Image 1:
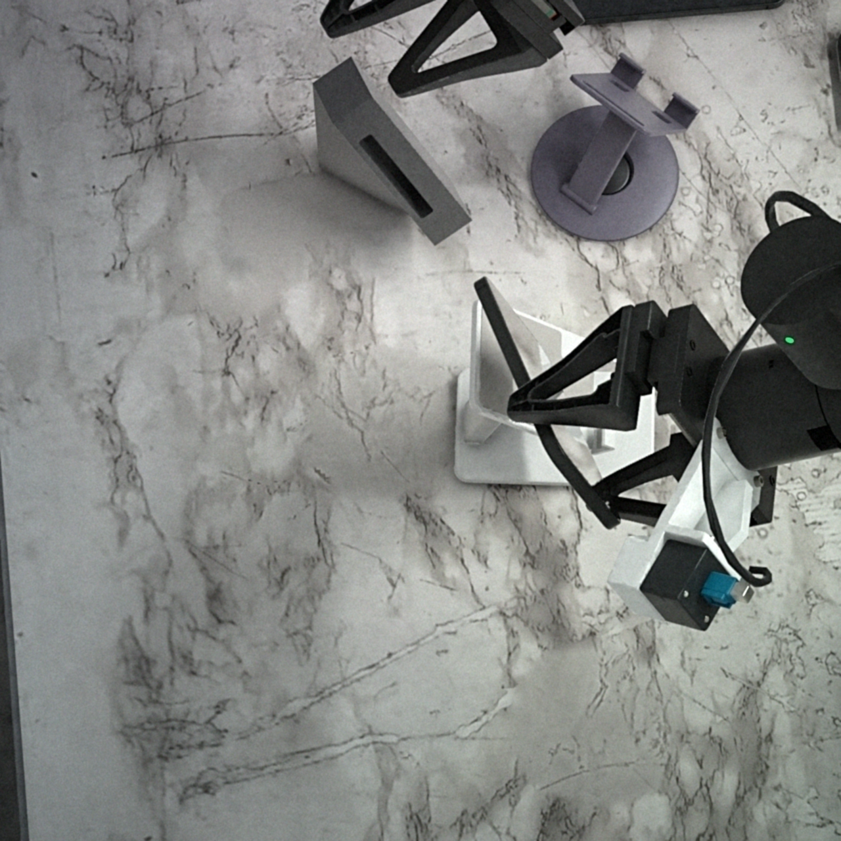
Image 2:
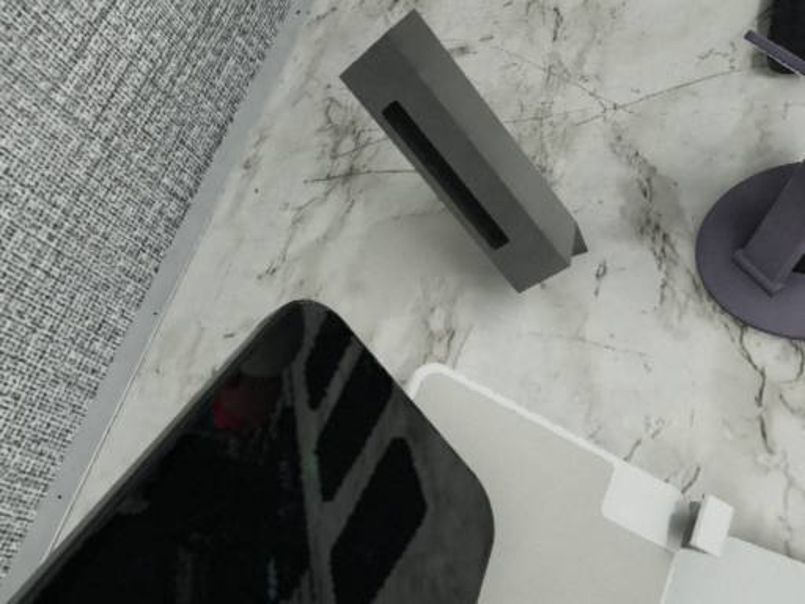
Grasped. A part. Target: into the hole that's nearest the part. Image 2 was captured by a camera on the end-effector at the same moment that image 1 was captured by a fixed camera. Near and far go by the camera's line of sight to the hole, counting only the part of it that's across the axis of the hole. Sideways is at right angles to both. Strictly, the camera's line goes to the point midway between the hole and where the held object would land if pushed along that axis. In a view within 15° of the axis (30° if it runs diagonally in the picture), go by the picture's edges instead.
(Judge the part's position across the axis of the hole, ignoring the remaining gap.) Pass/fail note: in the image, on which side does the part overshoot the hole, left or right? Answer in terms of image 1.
Right

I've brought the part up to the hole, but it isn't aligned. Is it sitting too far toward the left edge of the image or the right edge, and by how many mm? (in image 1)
The right edge, 19 mm

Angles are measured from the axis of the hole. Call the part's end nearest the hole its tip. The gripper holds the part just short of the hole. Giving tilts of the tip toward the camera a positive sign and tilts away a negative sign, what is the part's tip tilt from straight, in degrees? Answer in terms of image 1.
-3°

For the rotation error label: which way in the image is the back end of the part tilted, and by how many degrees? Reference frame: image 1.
Left, 3°

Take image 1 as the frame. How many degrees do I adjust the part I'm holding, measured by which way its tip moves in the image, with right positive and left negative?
-3°

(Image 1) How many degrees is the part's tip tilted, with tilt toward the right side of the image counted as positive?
3°
